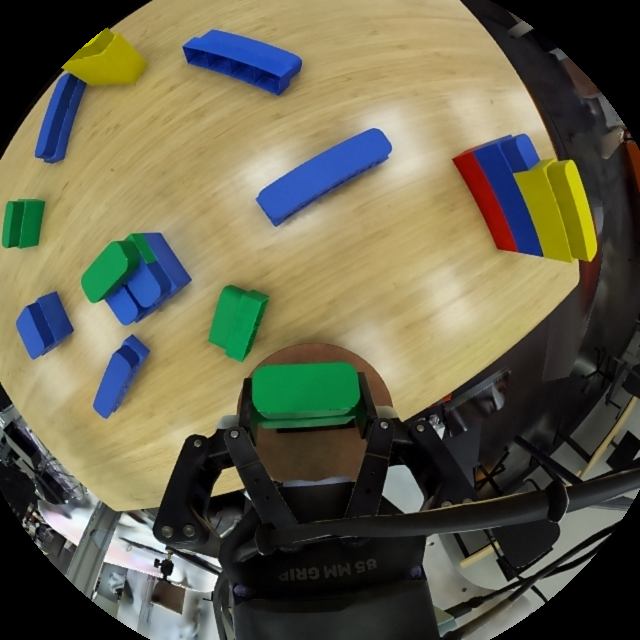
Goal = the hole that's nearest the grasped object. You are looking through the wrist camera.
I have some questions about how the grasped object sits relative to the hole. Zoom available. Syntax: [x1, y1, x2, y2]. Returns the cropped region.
[180, 290, 390, 500]
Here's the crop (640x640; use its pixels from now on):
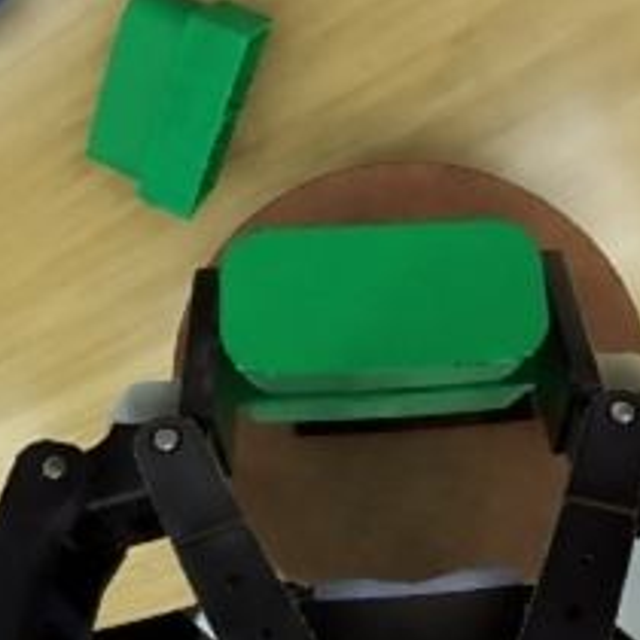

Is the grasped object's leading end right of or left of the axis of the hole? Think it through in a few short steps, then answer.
Leading end at (377, 357), hole at (415, 367)
Gap along the axis ≈ 5.8 mm
Pushed straight in, it lands at (377, 363)
Its miss has a component of 38.2 px left
Scale that way ≈ 3.88 px/mm
Offset = 38.2 / 3.88 = 9.8 mm
So: Left

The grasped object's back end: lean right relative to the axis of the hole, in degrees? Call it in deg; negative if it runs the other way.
1

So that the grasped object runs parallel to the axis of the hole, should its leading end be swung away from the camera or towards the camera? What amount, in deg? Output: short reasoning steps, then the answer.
If it were straight, the grasped object would be seen about 17° from end-on
It's seen about 11° from end-on
Its back end leans 17 - 11 = 6° towards the camera, so its leading end points away from the camera
So: Towards, 6 degrees
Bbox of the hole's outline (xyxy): [287, 298, 549, 436]
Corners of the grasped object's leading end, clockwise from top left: (252, 303), (493, 291), (507, 407), (254, 422)
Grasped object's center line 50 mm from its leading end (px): (382, 307)
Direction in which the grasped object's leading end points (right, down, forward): [-0.08, 0.52, 0.85]
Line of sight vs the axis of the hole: 17 degrees
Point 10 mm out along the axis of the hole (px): (417, 355)
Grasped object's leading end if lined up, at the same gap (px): (416, 360)
